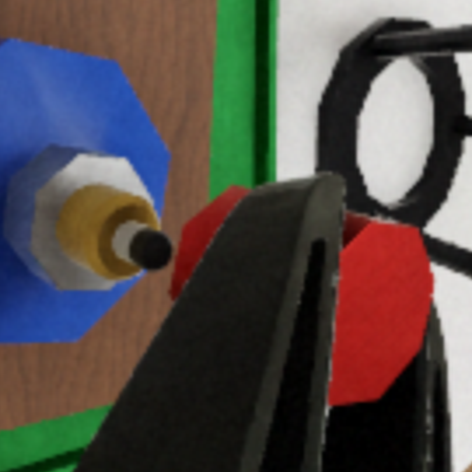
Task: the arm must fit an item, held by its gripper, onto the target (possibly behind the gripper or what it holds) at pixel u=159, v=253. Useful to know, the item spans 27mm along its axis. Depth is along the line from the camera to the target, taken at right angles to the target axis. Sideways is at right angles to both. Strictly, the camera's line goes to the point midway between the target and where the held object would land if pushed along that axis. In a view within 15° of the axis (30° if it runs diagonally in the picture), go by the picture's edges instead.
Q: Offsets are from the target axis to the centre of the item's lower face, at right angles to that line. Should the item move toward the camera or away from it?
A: toward
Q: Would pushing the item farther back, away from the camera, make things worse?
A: Yes
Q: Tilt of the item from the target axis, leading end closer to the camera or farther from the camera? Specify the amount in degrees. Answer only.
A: 2° farther
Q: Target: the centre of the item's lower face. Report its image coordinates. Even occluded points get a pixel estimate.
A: (238, 266)
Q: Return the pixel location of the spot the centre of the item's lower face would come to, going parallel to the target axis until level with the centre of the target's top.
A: (173, 241)
